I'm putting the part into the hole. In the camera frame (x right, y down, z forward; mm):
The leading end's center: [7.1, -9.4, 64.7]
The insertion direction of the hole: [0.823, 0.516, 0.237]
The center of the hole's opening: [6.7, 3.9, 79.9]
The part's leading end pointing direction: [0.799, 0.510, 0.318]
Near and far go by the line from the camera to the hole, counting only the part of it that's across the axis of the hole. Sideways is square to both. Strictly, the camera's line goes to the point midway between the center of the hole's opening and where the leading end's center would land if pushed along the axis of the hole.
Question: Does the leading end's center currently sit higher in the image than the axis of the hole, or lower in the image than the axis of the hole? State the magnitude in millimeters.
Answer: Higher, 12.6 mm
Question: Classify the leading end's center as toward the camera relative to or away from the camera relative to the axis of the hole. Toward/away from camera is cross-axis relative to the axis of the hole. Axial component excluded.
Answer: Toward
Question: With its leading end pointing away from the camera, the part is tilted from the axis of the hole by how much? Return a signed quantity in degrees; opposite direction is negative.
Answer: 5
